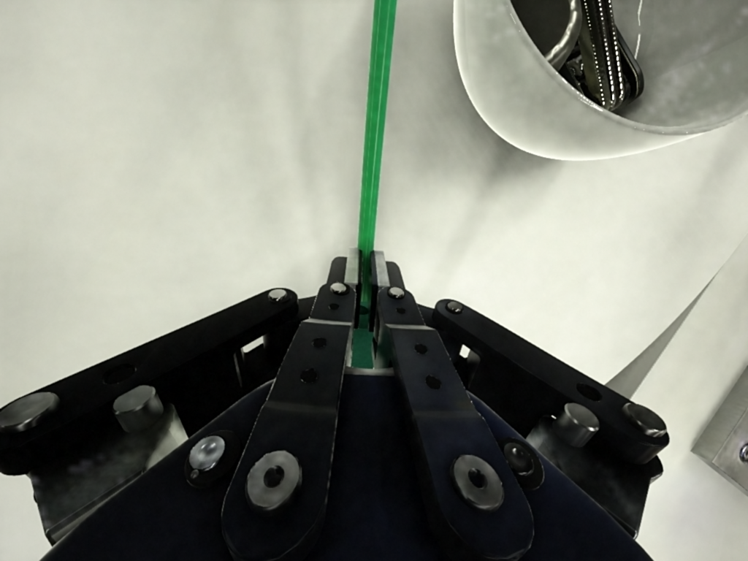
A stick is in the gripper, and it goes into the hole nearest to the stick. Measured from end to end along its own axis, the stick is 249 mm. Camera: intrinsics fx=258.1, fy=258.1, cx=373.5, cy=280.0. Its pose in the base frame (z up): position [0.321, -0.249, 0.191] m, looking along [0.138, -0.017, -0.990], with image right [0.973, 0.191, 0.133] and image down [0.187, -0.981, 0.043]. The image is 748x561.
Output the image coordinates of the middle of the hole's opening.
x=359, y=309
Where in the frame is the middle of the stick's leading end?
x=361, y=298
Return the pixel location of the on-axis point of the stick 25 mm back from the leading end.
x=366, y=251
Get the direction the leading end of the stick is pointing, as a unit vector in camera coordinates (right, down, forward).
[-0.10, 0.93, 0.35]
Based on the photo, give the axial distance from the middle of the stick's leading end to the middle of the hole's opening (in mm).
6 mm
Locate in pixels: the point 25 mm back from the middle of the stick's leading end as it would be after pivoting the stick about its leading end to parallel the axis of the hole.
x=372, y=253
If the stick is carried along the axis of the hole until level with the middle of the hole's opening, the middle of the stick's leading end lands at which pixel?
x=359, y=309
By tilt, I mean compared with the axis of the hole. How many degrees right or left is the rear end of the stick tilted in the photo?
8° left.
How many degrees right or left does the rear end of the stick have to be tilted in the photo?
8° right.
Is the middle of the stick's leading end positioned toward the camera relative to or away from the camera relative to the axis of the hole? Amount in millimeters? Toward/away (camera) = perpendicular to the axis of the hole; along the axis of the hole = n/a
away, 1 mm
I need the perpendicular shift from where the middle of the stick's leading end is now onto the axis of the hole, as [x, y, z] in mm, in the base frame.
[0.1, -0.2, 0.5]
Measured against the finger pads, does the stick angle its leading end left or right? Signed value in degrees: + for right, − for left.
0
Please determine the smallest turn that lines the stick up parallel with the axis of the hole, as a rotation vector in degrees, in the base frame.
[3, 3, -7]
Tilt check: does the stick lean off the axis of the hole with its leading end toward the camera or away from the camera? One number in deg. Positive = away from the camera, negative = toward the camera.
-2
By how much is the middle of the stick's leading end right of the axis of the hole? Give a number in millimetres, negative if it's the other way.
0
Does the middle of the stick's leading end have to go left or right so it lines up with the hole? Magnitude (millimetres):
0 mm
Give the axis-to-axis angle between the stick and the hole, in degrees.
8°
